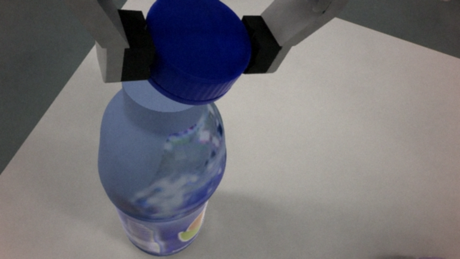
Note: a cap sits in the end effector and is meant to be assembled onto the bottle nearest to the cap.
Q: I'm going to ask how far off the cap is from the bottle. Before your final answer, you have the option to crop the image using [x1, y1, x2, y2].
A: [100, 0, 300, 200]
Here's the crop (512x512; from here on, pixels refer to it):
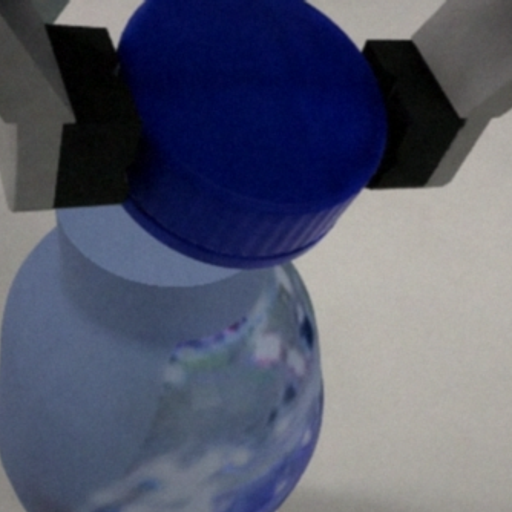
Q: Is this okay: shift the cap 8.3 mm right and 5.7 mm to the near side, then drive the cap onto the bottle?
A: Not yet. That move goes the wrong way. Swing the cap's back end 12.6° left and 9.0° to the far side, pivoting on its lower end. Move the cap 8.3 mm left and 5.7 mm to the near side. Then slide it straight on.
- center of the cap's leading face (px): (225, 154)
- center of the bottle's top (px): (169, 199)
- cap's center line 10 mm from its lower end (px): (244, 117)
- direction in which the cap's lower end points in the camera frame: [-0.40, 0.35, 0.85]
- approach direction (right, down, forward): [-0.18, 0.52, 0.84]
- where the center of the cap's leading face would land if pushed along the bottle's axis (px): (223, 177)
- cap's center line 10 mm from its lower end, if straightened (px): (230, 106)
